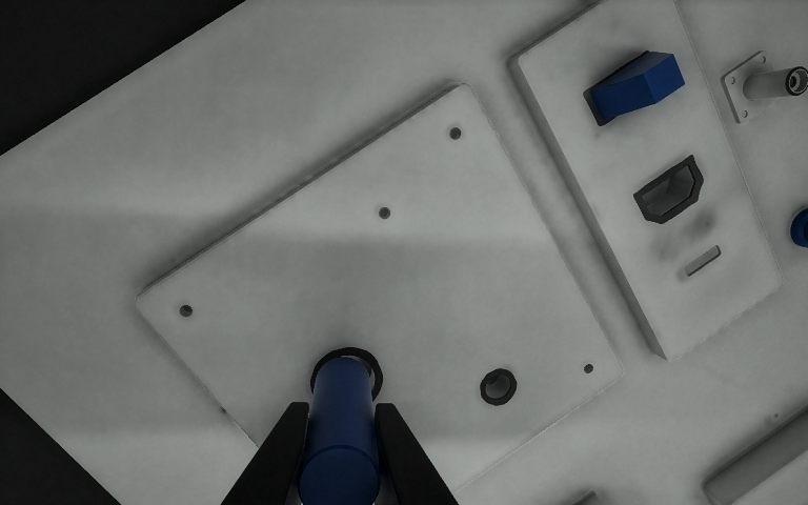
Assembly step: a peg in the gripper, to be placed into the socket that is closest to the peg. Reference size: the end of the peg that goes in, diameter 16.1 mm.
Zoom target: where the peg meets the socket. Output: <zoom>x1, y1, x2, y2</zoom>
<zoom>250, 225, 530, 505</zoom>
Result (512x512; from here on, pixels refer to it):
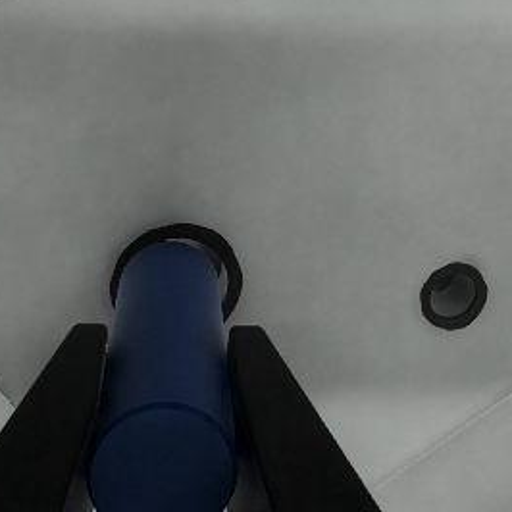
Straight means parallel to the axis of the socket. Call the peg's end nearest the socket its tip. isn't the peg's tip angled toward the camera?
no
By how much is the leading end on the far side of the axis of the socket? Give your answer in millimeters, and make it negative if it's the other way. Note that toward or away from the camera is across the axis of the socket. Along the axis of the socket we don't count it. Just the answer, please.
-2.0
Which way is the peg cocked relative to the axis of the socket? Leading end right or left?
right
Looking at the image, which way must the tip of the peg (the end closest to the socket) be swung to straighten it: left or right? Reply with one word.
left
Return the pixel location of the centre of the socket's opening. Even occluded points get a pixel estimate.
(176, 286)
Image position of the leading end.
(169, 287)
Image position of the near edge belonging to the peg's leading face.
(162, 240)
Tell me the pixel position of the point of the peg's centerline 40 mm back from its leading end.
(165, 425)
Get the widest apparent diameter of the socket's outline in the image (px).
105 px
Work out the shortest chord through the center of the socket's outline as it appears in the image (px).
93 px
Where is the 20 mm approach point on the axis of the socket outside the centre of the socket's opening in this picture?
(186, 350)
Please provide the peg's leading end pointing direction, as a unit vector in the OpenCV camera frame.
[-0.11, -0.13, 0.98]
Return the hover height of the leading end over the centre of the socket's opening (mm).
4.0 mm
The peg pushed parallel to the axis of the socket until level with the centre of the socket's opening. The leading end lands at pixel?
(167, 276)
